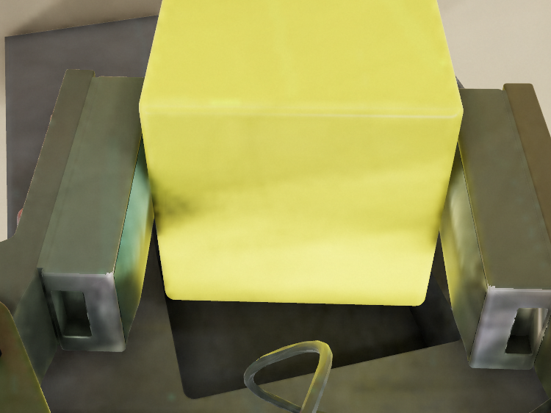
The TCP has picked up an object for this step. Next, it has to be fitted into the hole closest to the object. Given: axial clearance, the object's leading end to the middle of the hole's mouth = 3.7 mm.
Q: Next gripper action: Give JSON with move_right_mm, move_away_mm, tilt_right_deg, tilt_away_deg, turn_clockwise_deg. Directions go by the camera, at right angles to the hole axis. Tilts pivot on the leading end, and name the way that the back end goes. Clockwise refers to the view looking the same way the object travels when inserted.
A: {"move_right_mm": -0.4, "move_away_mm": -10.1, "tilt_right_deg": 0, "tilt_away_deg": 1, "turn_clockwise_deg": -16}

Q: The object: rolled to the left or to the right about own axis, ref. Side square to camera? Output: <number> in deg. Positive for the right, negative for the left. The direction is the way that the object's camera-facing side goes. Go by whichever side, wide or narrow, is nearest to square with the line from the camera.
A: 1
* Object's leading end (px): [294, 212]
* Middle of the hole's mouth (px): [291, 260]
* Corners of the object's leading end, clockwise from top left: [189, 134], [399, 136], [424, 309], [165, 304]
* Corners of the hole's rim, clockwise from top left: [144, 195], [370, 154], [466, 338], [185, 401]
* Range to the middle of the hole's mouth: 17.0 cm
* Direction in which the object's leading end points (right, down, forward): [0.02, 0.75, 0.66]
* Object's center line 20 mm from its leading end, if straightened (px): [295, 141]
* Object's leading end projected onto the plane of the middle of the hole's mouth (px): [294, 224]
